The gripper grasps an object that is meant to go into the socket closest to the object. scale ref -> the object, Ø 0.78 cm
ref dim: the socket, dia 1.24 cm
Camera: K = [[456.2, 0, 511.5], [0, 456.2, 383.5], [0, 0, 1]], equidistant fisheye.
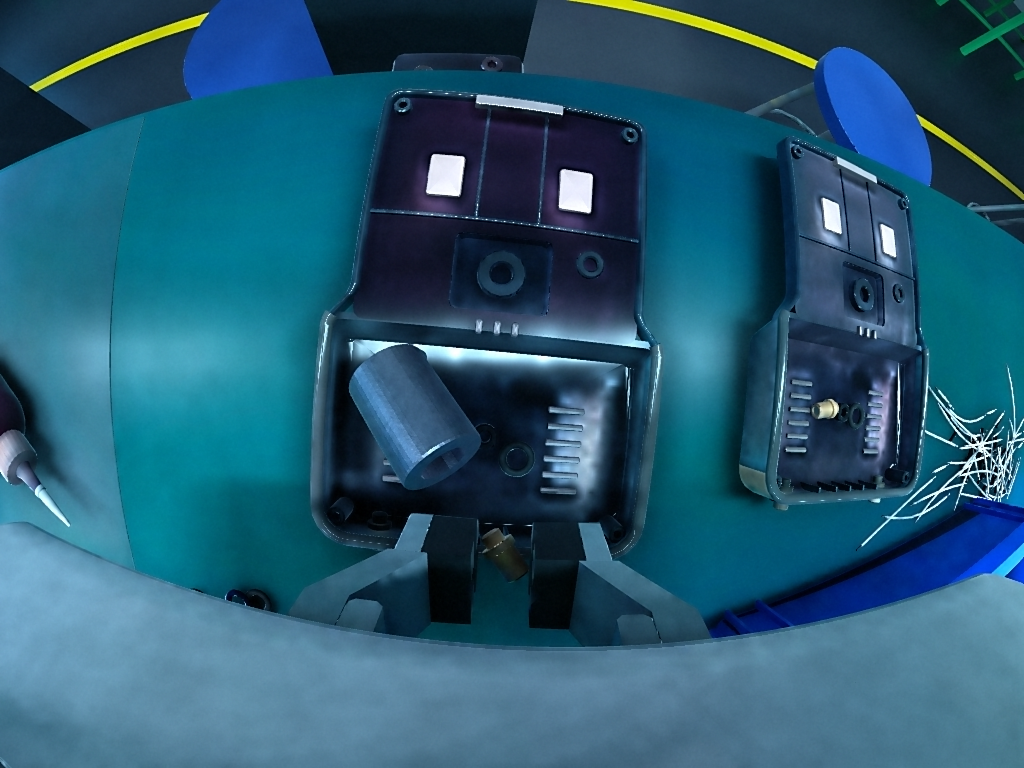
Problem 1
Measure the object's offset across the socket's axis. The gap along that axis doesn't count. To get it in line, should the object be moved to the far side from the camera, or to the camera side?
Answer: To the far side from the camera, 1.7 mm.
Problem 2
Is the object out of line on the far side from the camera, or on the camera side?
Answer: On the camera side, 1.7 mm.
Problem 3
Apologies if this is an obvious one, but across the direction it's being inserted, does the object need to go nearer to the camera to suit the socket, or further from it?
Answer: further
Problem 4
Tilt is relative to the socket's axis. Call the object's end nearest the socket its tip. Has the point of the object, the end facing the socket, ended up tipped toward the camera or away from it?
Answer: Toward the camera
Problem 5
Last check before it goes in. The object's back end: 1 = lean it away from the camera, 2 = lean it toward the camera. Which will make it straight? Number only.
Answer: 2
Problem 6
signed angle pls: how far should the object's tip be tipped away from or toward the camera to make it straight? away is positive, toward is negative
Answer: +14°
